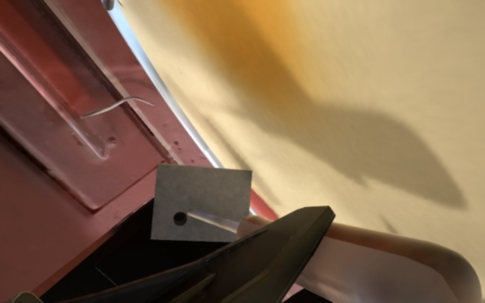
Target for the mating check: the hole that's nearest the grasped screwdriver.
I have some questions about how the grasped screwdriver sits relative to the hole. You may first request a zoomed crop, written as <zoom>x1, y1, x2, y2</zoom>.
<zoom>130, 190, 230, 290</zoom>
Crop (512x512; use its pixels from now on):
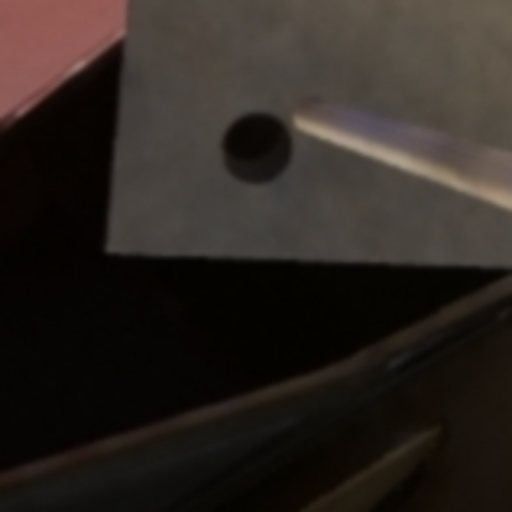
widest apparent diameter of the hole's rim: 73 px
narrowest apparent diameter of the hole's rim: 70 px
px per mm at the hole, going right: 8.4
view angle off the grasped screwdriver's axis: 20°
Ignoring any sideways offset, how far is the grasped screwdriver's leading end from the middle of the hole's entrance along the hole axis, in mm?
Unclear from nearly end-on: about 8 to 32 mm. A side view would settle it.
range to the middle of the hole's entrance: 23.2 cm
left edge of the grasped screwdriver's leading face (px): (293, 115)
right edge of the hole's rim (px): (292, 147)
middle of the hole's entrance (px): (256, 148)
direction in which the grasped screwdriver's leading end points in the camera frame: [-0.45, 0.04, 0.89]
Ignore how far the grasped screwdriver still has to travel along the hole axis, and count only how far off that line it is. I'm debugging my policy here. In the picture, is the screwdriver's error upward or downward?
Upward
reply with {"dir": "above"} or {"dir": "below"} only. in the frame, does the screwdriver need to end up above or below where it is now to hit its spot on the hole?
{"dir": "below"}
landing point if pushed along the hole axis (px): (300, 100)
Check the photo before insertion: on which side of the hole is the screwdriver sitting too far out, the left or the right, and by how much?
The right, 5.2 mm
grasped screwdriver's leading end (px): (310, 114)
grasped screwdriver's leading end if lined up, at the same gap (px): (264, 165)
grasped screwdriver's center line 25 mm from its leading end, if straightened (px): (330, 142)
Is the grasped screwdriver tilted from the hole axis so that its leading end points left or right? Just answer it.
left
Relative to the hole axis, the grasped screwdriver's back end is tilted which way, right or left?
right
